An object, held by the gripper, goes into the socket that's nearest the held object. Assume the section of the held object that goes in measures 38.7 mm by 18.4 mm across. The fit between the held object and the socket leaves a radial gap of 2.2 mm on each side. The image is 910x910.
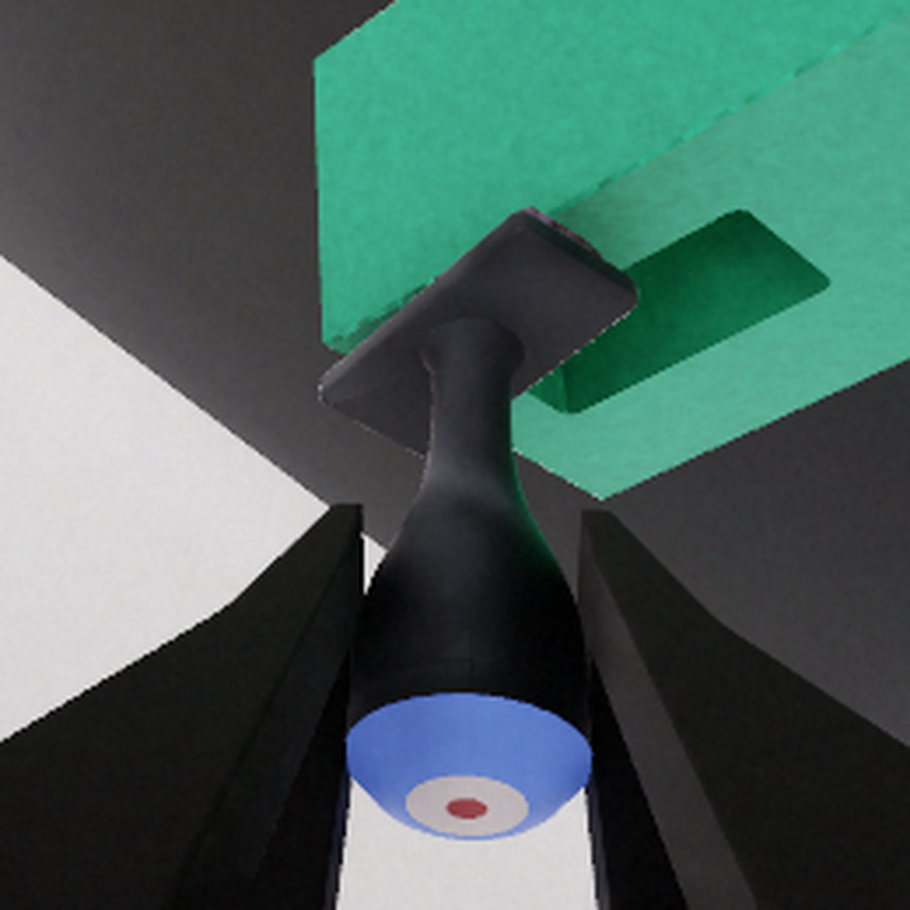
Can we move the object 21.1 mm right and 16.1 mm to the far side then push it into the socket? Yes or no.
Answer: No. Swing the object's rear end 5 degrees right and 9 degrees to the far side, pivoting on its leading end. Roll it 11 degrees clockwise, as seen from its rear end. Then make that move, and push it straight in.
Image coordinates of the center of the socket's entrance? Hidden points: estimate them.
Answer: (647, 320)
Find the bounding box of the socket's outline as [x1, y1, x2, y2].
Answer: [465, 205, 836, 417]
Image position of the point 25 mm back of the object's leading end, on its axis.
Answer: (471, 471)
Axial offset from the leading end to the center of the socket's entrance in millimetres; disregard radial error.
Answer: 3.9 mm
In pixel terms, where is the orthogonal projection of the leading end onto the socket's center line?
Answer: (653, 345)
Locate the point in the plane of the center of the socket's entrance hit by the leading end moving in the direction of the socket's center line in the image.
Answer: (470, 273)
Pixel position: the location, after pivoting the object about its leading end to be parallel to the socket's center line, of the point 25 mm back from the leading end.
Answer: (496, 489)
